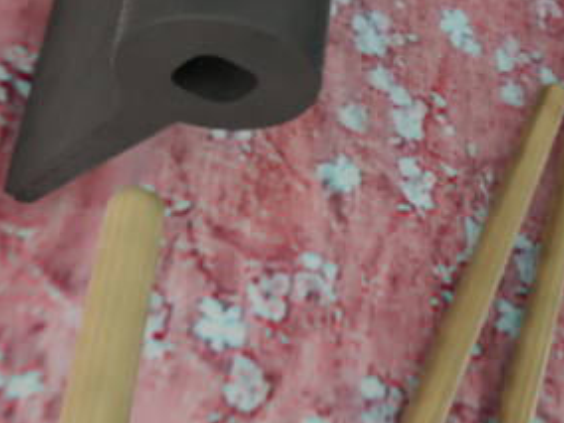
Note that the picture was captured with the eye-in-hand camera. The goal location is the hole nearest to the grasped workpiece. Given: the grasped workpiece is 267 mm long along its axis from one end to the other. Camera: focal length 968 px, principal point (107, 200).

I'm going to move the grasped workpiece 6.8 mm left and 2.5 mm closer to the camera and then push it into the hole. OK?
No. That move goes the wrong way. Swing the grasped workpiece's tail end 8° farther from the camera, pivoting on its leading end. Move the grasped workpiece 6.8 mm right and 2.5 mm closer to the camera. Then slide it straight in.
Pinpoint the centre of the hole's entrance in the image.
(214, 79)
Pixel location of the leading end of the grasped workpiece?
(139, 193)
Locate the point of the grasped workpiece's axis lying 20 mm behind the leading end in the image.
(110, 338)
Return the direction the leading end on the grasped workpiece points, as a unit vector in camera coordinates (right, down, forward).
[0.18, -0.84, 0.52]
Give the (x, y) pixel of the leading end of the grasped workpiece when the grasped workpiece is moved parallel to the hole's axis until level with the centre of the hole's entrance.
(161, 80)
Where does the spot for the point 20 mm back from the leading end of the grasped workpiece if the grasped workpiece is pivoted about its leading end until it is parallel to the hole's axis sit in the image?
(109, 346)
